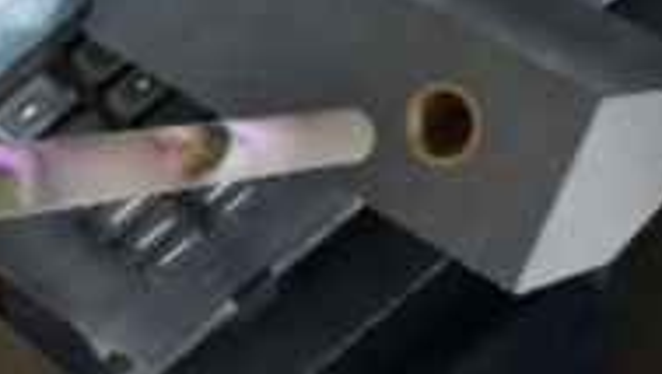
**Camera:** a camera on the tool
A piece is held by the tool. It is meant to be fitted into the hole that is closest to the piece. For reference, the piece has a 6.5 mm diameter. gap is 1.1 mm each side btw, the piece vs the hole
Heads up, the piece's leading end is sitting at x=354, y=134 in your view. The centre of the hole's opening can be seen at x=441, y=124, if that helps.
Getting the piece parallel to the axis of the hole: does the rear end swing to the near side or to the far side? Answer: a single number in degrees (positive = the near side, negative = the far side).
-0.8
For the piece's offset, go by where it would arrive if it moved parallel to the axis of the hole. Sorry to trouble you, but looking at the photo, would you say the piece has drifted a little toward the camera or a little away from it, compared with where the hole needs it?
away
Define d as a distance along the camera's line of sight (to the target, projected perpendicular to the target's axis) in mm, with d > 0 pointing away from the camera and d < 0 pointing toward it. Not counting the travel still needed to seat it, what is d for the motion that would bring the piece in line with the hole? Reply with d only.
-5.7
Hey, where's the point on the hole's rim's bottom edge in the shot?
x=446, y=158
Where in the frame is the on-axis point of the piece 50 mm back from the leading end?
x=96, y=168
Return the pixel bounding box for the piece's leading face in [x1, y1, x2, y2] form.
[331, 108, 377, 161]
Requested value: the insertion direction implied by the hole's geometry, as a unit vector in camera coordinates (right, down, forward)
[0.57, -0.04, 0.82]
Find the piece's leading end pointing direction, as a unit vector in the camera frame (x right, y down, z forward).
[0.55, -0.04, 0.83]
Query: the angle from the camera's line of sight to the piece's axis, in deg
29.8°
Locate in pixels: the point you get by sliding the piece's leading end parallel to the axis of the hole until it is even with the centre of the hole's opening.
x=402, y=128
